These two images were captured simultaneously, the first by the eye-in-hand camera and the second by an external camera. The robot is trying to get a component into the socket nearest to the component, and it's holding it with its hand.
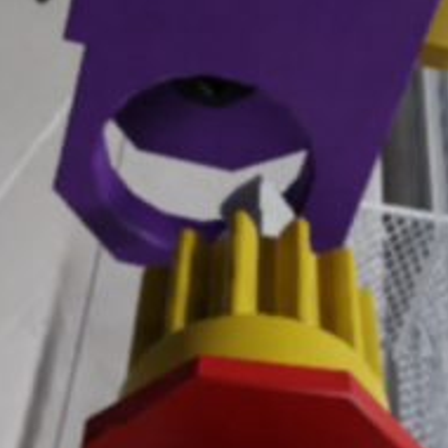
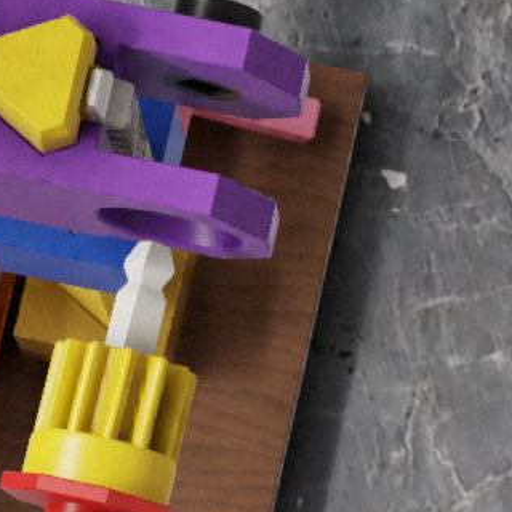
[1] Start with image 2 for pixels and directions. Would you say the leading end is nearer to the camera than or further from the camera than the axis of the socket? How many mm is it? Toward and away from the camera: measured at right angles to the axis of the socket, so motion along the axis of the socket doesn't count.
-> 6.9 mm nearer
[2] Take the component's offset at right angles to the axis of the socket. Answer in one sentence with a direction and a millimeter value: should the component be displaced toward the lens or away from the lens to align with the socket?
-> It should be displaced 6.9 mm away from the lens.
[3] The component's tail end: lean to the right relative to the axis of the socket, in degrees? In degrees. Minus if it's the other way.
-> -1
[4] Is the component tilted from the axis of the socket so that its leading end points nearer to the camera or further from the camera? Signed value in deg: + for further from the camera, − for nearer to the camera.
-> 0
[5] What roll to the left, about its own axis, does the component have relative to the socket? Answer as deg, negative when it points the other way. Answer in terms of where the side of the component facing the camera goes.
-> -6
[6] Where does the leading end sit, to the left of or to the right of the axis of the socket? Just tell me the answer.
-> Left
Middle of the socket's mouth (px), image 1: (213, 64)
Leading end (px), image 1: (257, 192)
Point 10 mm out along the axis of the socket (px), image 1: (210, 98)
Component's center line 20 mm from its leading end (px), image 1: (255, 291)
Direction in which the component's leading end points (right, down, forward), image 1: [0.03, -0.48, 0.87]
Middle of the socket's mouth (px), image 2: (202, 87)
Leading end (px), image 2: (155, 243)
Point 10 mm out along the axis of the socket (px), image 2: (191, 138)
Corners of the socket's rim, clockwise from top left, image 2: (175, 83), (193, 79), (229, 91), (210, 95)
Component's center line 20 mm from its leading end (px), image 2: (129, 346)
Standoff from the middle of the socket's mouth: 32.5 mm
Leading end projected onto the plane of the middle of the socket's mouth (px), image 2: (192, 77)
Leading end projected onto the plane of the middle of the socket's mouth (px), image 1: (260, 67)
